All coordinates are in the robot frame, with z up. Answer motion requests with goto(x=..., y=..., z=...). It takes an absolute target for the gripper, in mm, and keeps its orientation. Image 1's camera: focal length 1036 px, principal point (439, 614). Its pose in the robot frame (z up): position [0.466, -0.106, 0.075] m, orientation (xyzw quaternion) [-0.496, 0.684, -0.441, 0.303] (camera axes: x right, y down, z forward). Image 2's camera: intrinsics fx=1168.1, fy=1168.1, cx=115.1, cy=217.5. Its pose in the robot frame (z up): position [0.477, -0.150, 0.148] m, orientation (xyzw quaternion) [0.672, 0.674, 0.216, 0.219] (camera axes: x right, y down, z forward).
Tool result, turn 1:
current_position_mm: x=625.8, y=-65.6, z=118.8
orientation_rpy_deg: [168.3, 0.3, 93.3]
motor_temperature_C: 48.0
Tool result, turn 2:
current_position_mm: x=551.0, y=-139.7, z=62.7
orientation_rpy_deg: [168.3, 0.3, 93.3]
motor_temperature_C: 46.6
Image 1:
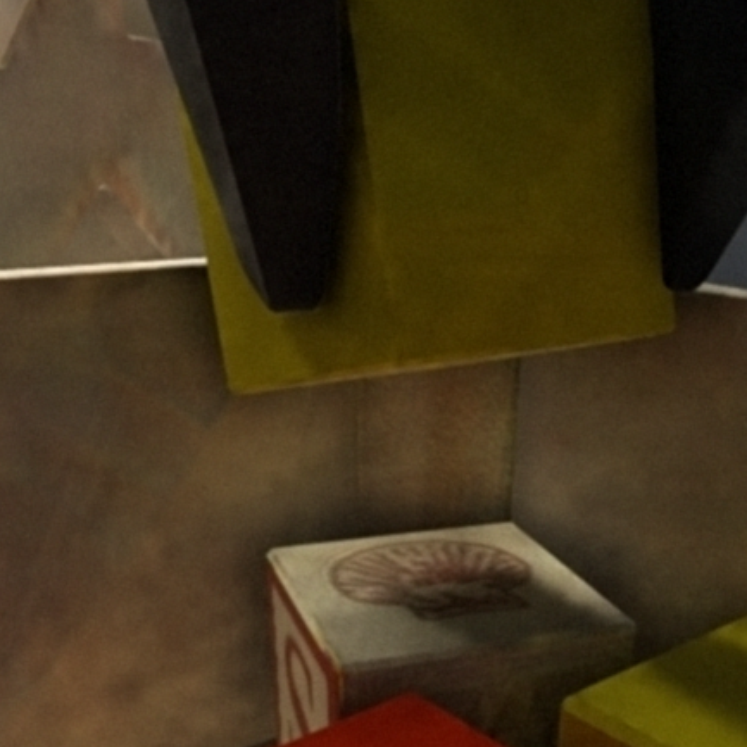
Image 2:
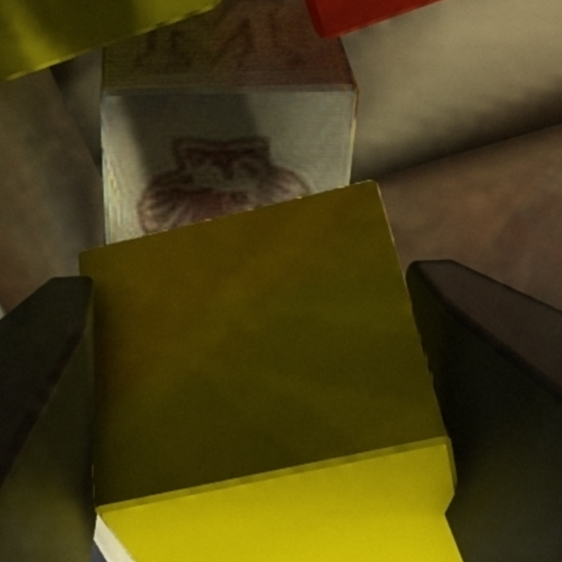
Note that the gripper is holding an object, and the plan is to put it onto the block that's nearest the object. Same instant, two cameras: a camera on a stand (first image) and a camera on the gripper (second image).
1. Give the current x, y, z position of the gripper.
x=551.0, y=-139.7, z=62.7
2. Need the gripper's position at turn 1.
x=625.8, y=-65.6, z=118.8
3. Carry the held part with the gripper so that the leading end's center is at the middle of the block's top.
goto(x=553.7, y=-140.7, z=40.4)
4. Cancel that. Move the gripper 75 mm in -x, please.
goto(x=476.0, y=-139.7, z=62.7)
